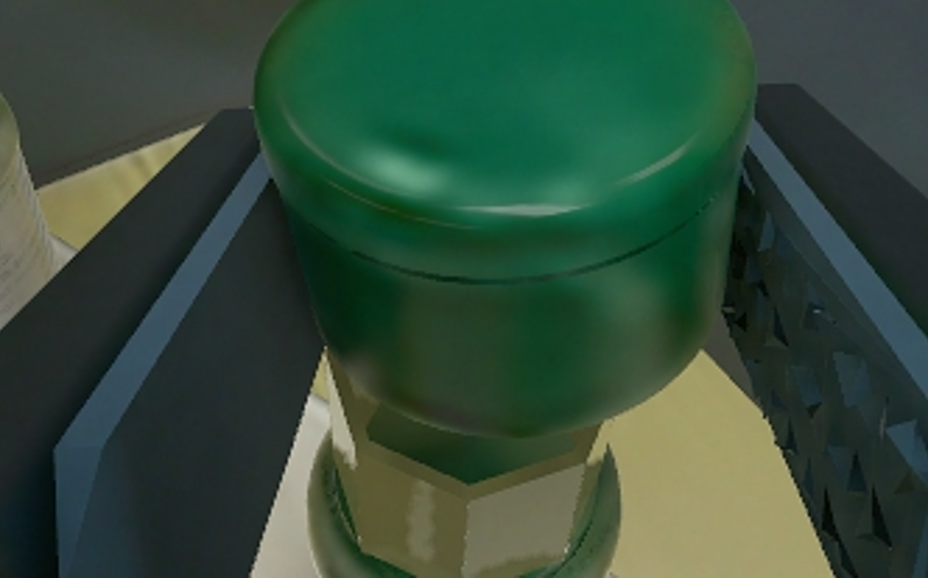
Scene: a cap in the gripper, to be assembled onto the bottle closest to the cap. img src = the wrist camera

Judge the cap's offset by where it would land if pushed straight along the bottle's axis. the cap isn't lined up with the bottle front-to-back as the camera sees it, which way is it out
forward, toward the camera
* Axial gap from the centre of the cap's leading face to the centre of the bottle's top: 17.1 mm
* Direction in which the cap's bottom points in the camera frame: [0.05, 0.75, 0.66]
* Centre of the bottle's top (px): (476, 359)
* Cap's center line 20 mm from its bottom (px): (504, 75)
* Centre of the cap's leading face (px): (517, 261)

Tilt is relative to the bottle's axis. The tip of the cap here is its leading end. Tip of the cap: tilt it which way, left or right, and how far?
6.8° to the left
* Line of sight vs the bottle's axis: 34.3°
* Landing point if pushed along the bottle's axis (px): (504, 375)

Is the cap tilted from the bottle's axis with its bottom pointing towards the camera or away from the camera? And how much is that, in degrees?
Towards, 1.5°
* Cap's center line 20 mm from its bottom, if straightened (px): (537, 81)
